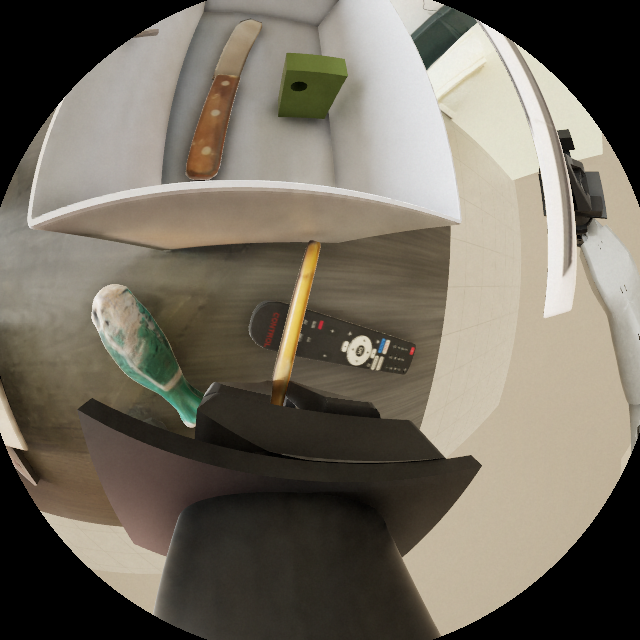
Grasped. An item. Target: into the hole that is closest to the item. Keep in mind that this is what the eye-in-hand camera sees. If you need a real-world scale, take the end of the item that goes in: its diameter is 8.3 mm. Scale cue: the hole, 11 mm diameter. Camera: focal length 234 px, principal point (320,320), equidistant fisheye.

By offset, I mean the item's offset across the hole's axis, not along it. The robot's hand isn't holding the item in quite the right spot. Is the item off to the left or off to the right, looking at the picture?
It's off to the right.
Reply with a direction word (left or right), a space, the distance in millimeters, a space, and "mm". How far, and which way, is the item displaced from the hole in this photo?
right 3.7 mm
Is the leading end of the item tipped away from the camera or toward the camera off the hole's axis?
away
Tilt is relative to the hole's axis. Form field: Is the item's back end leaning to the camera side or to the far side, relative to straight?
The back end leans 7° to the camera side.
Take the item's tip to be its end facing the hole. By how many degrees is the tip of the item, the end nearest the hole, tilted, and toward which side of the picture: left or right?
18° to the right
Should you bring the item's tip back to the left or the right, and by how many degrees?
The left, 18°
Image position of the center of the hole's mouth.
(298,86)
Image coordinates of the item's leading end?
(314,241)
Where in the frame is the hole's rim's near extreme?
(298,81)
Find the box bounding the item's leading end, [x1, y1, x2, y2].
[308, 239, 321, 244]
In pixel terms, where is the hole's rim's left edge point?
(290,87)
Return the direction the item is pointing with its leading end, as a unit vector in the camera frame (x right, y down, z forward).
[0.25, -0.96, -0.11]
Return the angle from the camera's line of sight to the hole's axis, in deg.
47°
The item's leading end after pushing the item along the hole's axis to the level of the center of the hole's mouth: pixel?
(304,86)
